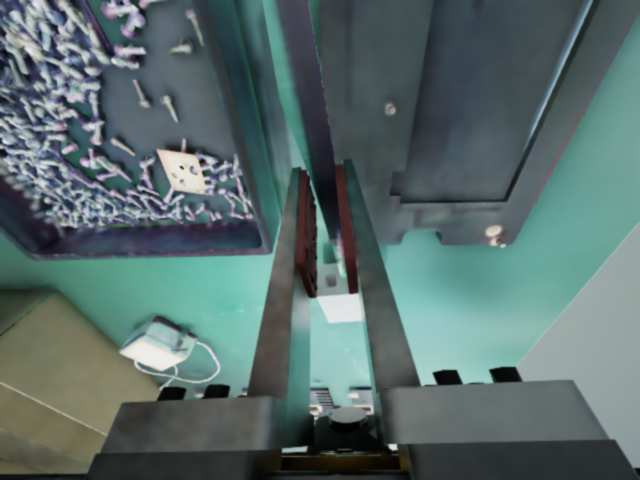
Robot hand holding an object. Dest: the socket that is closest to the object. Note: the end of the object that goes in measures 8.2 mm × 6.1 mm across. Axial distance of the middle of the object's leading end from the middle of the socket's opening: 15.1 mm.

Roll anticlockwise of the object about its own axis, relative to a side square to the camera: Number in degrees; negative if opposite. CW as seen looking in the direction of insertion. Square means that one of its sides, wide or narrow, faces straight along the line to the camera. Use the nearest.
-6

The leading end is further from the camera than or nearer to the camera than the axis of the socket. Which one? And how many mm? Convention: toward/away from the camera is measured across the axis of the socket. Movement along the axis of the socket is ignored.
nearer, 4.5 mm

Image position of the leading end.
(343, 271)

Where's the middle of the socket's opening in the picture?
(330, 280)

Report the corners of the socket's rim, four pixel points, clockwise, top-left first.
(324, 274), (335, 273), (336, 286), (325, 287)

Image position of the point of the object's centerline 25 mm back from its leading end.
(338, 248)

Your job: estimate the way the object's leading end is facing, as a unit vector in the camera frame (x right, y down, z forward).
[0.18, 0.60, 0.78]

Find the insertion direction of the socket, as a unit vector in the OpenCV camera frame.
[0.18, 0.59, 0.79]

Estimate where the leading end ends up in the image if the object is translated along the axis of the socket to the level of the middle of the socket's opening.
(345, 283)

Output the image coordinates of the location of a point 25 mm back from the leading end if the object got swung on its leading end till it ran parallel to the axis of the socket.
(338, 248)

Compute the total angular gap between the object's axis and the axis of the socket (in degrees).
1°
